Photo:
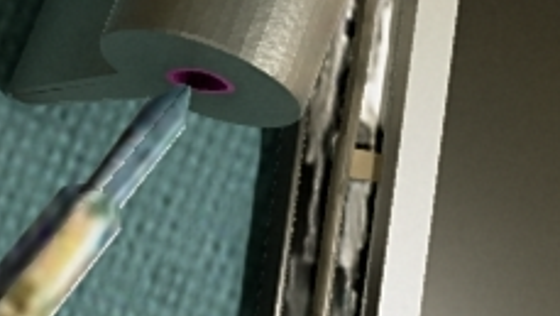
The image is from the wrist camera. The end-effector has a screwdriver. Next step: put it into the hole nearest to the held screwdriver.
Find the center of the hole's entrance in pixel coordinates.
[198, 81]
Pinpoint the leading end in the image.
[186, 85]
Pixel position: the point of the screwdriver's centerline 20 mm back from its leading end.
[101, 200]
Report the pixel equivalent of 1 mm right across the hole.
7.1
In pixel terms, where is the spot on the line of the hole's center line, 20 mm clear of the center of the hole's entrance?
[148, 209]
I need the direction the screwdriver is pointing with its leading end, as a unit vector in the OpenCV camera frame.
[0.59, -0.80, 0.07]
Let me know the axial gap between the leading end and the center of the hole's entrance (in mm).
2.4
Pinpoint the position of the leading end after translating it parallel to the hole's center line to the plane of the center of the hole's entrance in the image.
[192, 69]
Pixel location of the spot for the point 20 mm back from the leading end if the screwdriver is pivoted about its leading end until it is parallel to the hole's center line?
[134, 216]
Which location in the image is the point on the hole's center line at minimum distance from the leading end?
[192, 96]
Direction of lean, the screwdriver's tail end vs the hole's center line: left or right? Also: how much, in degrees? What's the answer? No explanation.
15 degrees left
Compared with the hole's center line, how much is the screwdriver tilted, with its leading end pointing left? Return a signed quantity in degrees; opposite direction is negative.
-15
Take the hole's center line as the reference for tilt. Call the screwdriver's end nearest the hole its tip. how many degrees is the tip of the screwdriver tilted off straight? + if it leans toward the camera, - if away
+3°
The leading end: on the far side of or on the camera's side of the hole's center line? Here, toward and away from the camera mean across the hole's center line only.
Camera's side
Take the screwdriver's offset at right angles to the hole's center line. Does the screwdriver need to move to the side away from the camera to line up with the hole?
Yes
